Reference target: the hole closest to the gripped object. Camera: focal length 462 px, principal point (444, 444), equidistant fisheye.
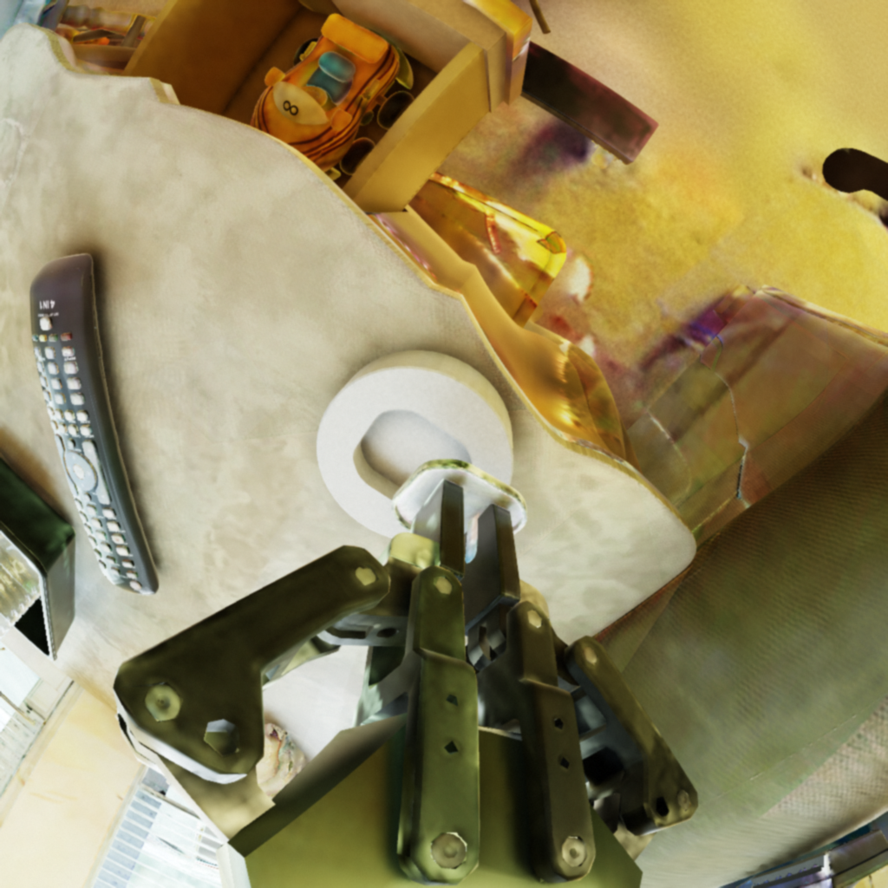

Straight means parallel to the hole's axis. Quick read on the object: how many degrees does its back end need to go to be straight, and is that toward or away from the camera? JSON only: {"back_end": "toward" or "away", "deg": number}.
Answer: {"back_end": "toward", "deg": 12.7}
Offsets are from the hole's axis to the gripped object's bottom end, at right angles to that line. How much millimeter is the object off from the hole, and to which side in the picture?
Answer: 20.1 mm to the right
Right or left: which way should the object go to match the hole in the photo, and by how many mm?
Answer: Left, 20.1 mm
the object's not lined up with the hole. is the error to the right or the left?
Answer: to the right
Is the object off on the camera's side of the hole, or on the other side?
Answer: the camera's side
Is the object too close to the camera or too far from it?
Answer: Too close
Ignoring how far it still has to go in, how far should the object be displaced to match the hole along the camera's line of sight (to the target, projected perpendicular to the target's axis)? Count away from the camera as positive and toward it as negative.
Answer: +5.5 mm
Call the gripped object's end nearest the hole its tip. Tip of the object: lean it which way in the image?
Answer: Right
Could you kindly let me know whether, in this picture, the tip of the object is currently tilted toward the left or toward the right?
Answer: The tip is tilted toward the left.
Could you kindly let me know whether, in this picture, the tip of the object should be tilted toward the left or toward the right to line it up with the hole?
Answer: The tip should be tilted toward the right.
